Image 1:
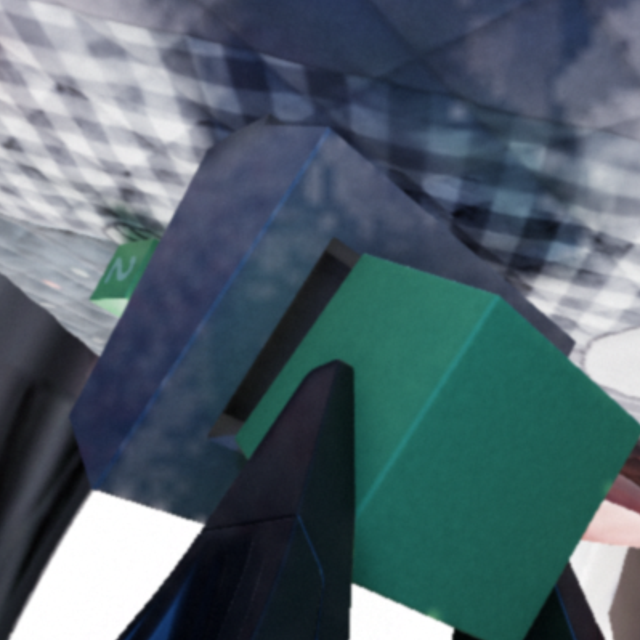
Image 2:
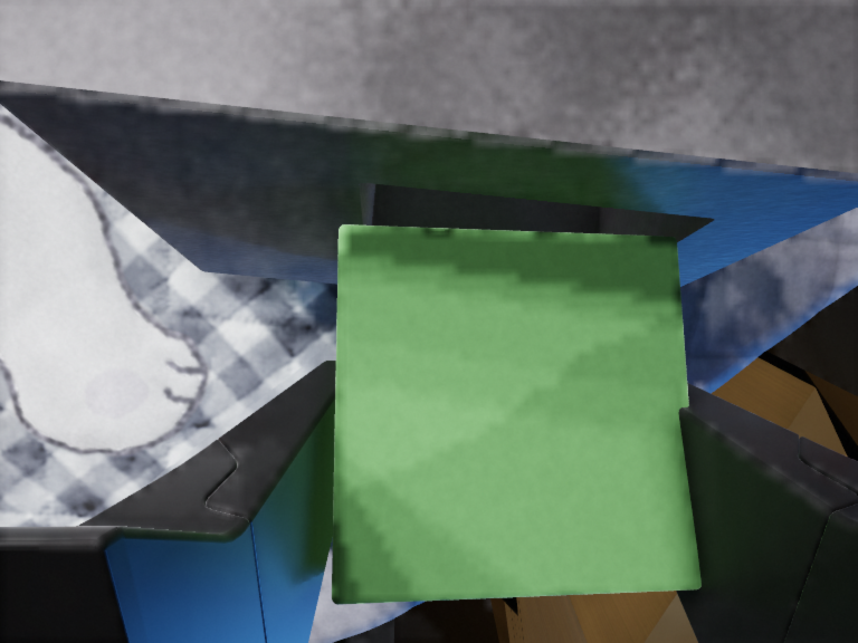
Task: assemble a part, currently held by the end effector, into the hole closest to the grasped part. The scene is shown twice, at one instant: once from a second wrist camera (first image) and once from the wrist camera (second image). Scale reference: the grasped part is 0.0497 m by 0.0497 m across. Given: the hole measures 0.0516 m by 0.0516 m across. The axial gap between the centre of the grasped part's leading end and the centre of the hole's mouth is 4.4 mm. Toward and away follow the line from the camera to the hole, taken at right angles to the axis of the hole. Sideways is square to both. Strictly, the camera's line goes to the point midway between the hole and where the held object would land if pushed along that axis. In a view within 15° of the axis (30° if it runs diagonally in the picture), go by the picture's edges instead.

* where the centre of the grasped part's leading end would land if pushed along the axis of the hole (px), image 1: x=367, y=387
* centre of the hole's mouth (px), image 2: x=505, y=249
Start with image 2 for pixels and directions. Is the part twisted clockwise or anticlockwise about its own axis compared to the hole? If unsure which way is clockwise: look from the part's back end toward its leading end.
clockwise
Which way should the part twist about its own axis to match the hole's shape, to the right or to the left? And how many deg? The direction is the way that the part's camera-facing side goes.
3.3° left
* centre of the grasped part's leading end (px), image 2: x=478, y=271
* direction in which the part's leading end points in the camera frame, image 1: [-0.49, -0.16, 0.86]
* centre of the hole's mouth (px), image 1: x=353, y=381
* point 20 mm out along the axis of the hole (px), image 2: x=499, y=358
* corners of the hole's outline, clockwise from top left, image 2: x=358, y=182, x=716, y=218, x=596, y=291, x=367, y=270
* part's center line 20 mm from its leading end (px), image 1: x=419, y=425
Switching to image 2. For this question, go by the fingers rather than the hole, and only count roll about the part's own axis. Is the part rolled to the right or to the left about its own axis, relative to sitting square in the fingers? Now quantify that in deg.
5.4° right
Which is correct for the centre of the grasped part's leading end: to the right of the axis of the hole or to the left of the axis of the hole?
left
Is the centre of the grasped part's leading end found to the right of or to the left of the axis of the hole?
left
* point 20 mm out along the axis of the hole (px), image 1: x=398, y=412
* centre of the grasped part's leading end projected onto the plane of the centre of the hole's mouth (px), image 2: x=480, y=247
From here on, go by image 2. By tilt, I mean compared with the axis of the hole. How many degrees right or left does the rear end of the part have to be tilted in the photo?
4.8° left.
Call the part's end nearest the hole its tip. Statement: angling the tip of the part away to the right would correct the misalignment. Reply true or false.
true
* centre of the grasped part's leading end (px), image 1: x=376, y=394
